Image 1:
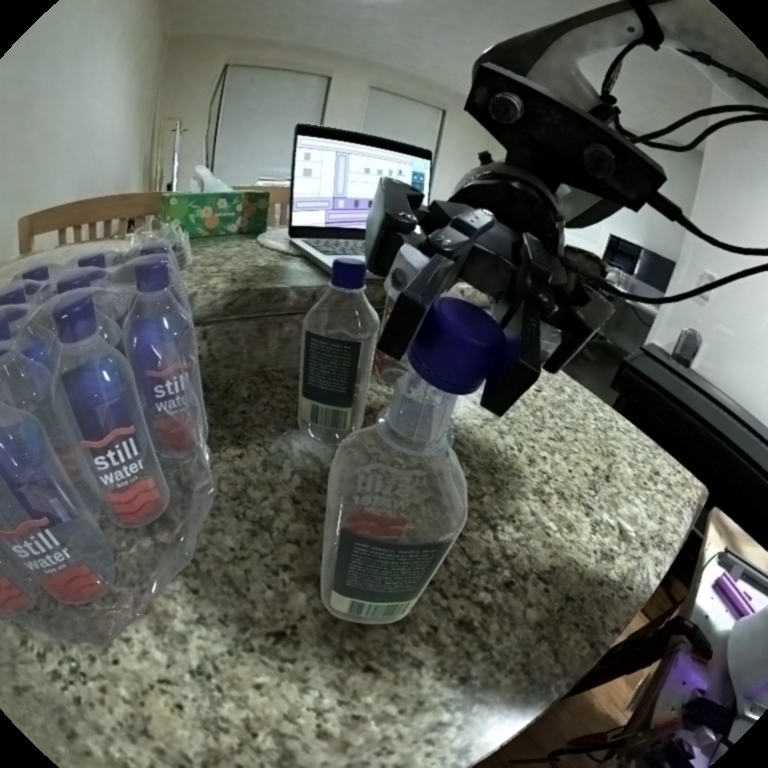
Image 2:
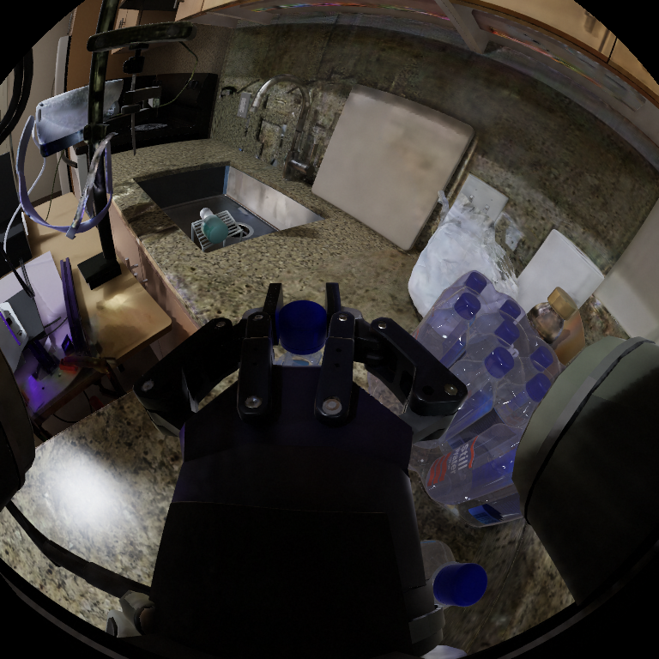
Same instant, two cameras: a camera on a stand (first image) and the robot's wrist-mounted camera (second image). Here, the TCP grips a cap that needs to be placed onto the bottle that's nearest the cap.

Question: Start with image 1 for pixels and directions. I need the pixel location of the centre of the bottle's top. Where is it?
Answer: (427, 387)
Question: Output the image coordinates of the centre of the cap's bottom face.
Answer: (444, 364)
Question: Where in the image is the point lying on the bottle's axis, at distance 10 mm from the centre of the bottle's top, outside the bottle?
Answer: (433, 364)
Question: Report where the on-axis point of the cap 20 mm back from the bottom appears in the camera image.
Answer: (471, 320)
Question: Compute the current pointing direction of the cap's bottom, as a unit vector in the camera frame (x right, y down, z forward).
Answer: [-0.33, 0.68, 0.65]
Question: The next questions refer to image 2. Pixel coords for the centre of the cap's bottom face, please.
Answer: (303, 338)
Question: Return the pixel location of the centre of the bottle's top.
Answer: (304, 353)
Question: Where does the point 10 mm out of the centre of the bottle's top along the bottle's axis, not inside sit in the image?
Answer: (308, 343)
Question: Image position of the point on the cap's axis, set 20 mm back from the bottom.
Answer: (302, 312)
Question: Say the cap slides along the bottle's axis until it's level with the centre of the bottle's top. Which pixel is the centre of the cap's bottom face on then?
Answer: (299, 350)
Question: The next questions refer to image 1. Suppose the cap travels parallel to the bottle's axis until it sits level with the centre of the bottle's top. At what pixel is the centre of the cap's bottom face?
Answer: (436, 393)
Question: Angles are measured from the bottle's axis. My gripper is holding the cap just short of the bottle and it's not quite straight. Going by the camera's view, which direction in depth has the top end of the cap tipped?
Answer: Toward the camera
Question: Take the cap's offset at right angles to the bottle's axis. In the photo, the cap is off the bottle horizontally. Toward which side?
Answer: The right side
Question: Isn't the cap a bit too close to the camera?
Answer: Yes
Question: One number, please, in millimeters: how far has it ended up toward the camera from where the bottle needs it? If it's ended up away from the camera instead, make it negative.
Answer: +1.9 mm
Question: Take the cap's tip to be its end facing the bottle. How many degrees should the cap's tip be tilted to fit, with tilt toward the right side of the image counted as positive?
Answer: 12°
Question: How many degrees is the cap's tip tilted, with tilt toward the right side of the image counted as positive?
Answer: -12°
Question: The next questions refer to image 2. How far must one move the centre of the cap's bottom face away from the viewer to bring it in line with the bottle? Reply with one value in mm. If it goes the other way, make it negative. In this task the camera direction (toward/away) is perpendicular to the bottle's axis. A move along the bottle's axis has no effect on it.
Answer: -0.8
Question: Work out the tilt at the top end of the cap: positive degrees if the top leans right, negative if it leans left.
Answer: -14°
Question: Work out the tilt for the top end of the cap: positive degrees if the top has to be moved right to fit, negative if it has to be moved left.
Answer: +14°
